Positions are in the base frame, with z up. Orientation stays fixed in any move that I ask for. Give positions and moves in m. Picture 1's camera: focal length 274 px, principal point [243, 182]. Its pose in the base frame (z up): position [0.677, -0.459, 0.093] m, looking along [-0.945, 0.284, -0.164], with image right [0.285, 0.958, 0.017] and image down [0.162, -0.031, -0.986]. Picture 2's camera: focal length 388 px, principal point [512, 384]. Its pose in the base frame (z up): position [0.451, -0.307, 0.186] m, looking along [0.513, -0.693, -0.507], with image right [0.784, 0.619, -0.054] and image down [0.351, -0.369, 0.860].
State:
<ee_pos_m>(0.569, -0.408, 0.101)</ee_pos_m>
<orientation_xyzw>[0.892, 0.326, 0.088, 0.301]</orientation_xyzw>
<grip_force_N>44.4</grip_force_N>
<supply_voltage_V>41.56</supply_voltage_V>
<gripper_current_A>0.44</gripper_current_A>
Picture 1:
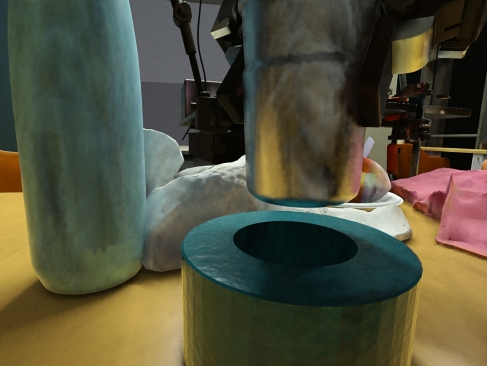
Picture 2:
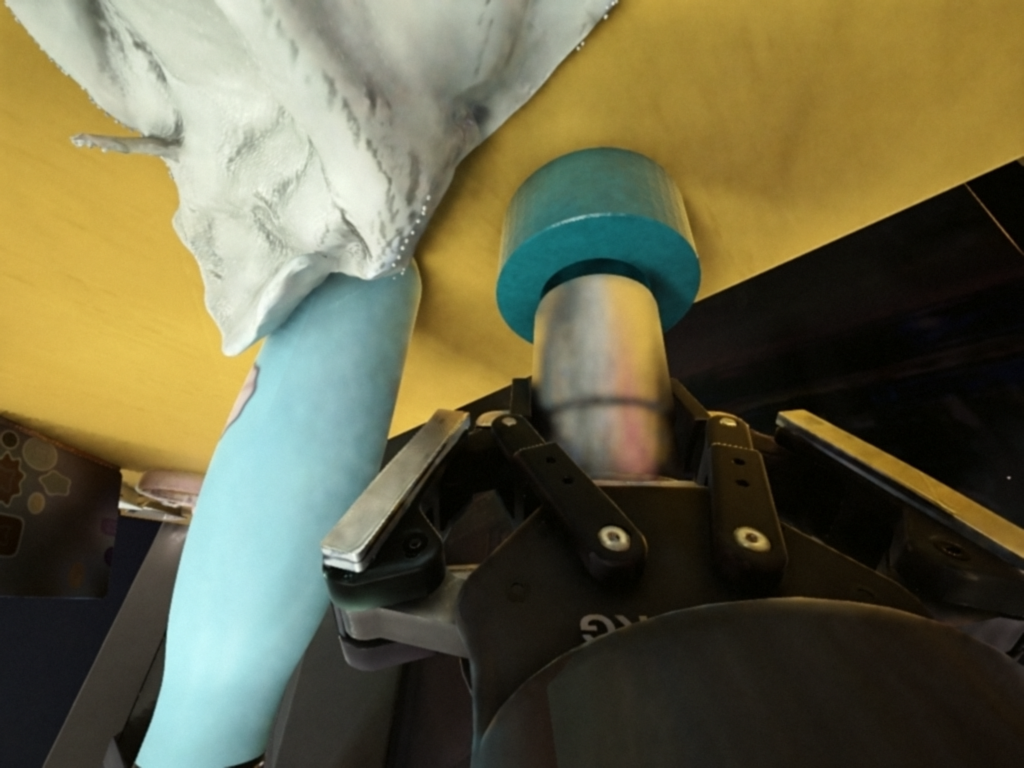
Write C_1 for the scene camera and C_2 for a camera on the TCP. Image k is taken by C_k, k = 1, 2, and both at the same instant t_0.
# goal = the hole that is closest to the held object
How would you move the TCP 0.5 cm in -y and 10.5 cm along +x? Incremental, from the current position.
(0.105, -0.005, 0.000)
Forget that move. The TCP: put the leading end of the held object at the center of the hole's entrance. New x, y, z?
(0.580, -0.417, 0.083)
